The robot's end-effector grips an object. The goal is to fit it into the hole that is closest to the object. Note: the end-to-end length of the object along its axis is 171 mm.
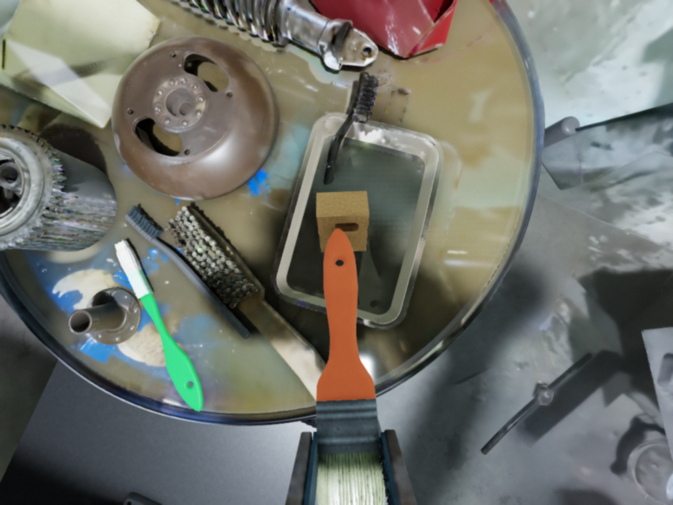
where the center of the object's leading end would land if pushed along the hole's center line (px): [337, 228]

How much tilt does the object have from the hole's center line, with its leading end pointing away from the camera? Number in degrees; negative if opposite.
-11

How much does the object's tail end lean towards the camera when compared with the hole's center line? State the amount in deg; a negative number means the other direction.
-11
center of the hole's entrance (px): [346, 227]
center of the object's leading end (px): [337, 229]
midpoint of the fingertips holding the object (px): [348, 447]
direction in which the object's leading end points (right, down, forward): [-0.04, -0.93, 0.37]

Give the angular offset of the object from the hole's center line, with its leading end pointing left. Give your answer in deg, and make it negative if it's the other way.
1
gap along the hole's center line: 0.0014 m
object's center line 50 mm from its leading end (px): [341, 296]
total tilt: 11 deg
